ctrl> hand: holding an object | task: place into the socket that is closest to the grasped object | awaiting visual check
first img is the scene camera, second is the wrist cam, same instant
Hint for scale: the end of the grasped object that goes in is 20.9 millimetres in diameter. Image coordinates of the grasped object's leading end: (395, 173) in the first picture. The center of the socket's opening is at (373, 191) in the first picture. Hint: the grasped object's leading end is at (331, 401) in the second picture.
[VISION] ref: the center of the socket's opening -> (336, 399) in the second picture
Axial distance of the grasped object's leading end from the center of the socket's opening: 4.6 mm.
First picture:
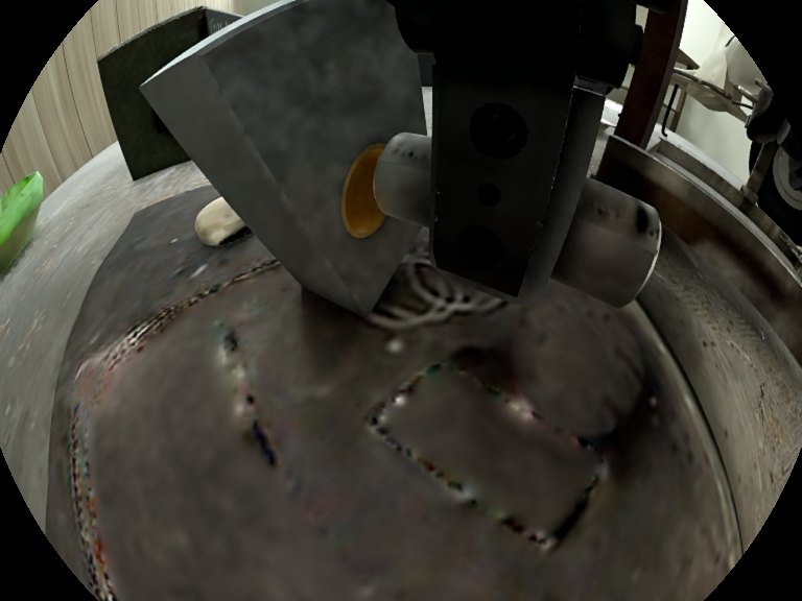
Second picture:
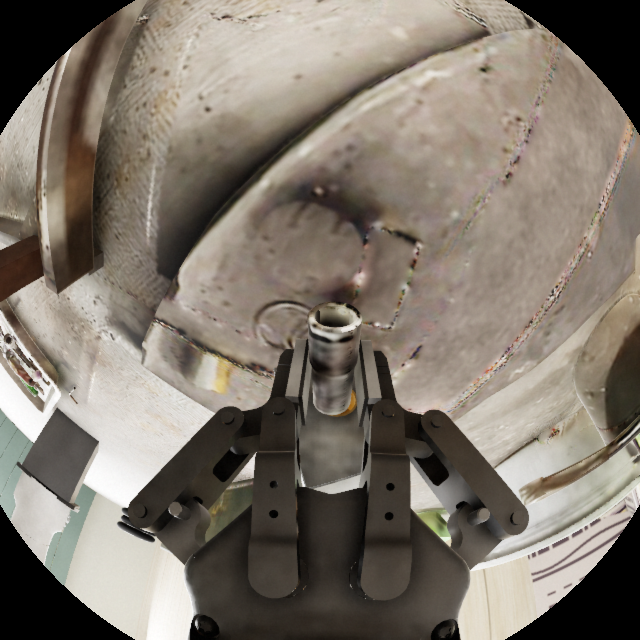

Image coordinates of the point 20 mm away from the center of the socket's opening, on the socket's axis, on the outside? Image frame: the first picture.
(446, 213)

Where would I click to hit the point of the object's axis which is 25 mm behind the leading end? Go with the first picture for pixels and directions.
(495, 200)

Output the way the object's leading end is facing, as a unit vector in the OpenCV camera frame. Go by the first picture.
[-0.86, -0.38, 0.34]

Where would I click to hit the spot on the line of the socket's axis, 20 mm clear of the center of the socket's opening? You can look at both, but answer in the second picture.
(337, 376)

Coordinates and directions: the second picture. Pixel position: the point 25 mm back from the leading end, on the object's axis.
(332, 370)

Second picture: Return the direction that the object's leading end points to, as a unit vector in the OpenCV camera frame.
[0.01, 0.82, 0.57]

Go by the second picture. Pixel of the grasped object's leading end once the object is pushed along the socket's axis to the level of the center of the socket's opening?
(331, 406)

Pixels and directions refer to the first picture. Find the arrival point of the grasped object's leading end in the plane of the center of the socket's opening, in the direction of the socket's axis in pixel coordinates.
(379, 169)

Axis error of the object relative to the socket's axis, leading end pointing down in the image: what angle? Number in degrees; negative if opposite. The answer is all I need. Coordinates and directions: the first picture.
+1

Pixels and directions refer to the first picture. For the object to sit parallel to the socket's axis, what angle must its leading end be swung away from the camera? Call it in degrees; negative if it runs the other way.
-1

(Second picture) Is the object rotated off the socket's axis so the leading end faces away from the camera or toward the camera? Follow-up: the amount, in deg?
away, 1°

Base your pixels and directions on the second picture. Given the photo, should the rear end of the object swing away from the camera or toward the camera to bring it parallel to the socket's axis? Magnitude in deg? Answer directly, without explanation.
away, 1°
